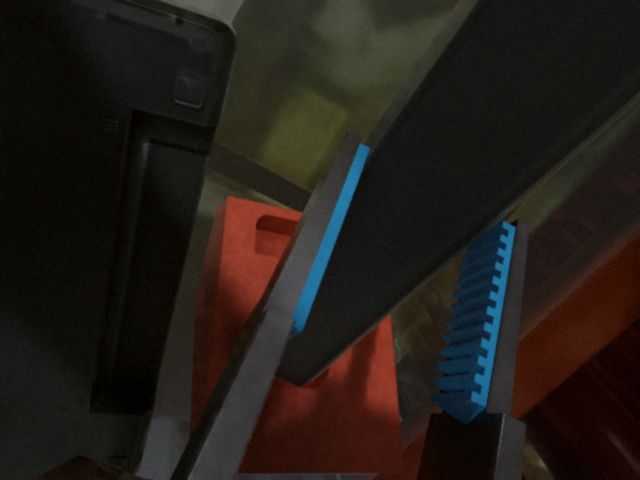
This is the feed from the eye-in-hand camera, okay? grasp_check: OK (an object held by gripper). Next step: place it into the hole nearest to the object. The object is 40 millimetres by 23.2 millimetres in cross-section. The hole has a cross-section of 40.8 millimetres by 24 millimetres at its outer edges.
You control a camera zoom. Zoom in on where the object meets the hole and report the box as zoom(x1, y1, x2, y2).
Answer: zoom(180, 110, 540, 470)
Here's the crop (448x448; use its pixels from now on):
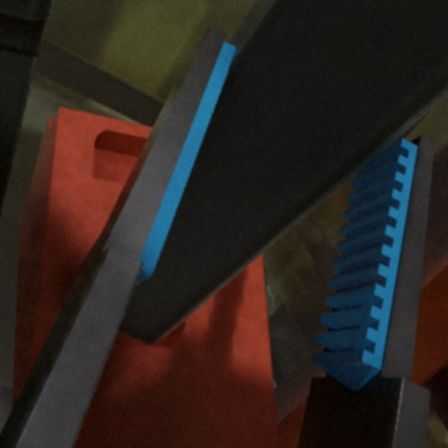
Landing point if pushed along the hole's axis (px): x=117, y=305
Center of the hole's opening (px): x=135, y=311
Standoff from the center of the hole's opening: 6.8 mm

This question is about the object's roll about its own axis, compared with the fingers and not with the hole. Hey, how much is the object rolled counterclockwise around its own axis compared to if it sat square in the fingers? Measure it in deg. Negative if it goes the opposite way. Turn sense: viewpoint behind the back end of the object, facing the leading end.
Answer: 0
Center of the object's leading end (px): x=123, y=301
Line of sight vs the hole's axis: 23 degrees

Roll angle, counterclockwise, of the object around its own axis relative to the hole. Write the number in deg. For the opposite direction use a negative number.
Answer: -19

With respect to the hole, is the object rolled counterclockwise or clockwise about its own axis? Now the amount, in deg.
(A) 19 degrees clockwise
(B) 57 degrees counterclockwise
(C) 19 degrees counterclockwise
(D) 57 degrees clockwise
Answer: A

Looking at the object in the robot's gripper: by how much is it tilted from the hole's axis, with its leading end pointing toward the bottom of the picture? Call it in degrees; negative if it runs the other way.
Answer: 9

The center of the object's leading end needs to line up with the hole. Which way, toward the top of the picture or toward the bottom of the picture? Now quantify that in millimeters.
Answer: Down, 1.5 mm

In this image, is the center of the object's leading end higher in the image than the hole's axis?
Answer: Yes
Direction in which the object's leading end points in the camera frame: [-0.41, 0.57, 0.71]

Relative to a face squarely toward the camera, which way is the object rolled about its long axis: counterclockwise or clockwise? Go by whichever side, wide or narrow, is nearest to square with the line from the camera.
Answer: Counterclockwise
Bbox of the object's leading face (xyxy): [64, 259, 174, 344]
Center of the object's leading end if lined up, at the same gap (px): x=142, y=307
